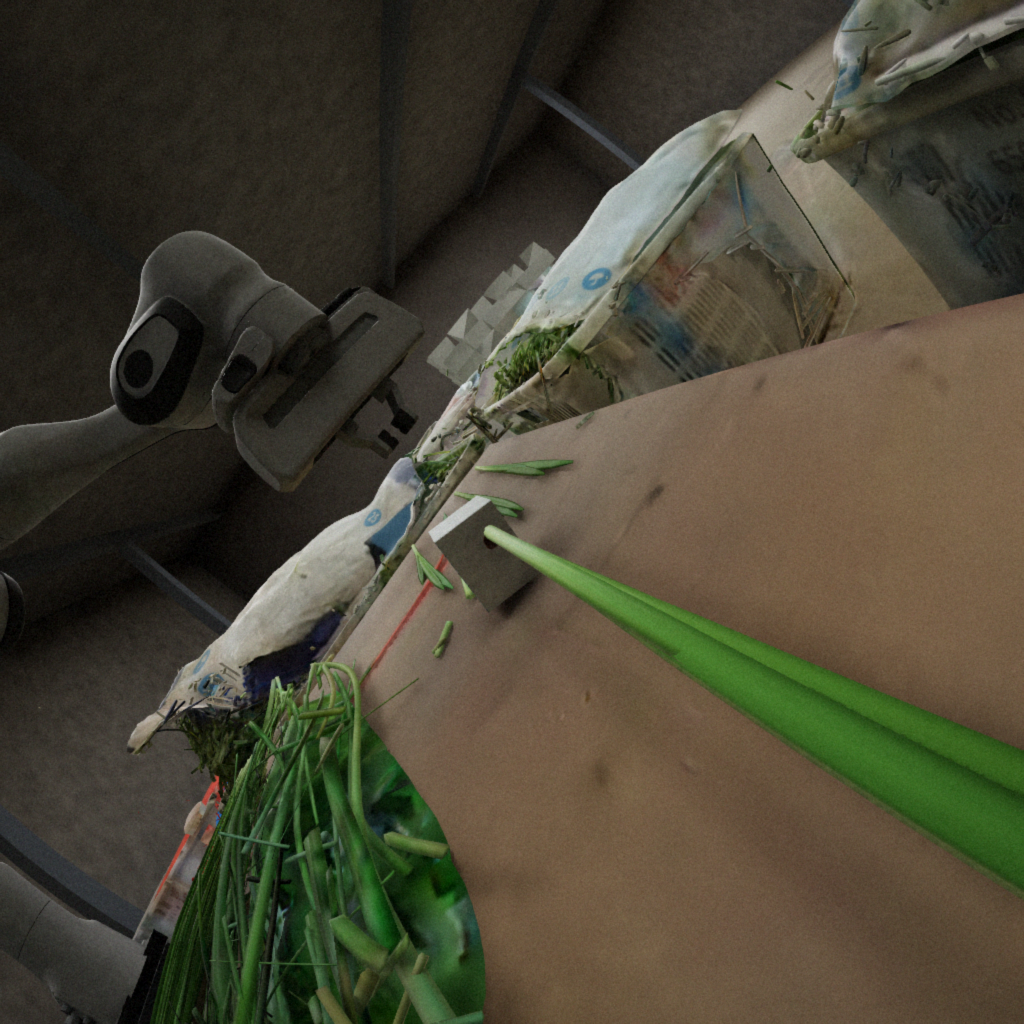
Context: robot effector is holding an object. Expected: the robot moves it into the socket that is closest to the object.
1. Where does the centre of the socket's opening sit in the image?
(491, 539)
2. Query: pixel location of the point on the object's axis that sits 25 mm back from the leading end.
(506, 541)
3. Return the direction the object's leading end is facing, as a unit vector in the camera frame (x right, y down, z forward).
[-0.24, -0.08, 0.97]
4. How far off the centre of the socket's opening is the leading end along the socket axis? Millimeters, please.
Hard to tell when looking along the axis: about 0 to 17 mm. A look from the side would help.
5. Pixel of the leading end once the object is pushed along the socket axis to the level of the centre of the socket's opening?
(482, 527)
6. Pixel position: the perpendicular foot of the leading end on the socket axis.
(499, 544)
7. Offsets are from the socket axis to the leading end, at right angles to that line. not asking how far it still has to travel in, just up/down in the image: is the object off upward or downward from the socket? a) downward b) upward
b
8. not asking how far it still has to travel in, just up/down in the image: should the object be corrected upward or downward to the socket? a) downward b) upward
a
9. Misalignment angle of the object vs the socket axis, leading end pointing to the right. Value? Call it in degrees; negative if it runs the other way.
-1
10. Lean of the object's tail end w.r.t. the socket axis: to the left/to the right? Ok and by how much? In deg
1° right
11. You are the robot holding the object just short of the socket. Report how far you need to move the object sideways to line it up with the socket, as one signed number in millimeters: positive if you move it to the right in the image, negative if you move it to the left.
+3.5 mm
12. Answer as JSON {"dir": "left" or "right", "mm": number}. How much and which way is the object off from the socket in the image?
{"dir": "left", "mm": 3.5}
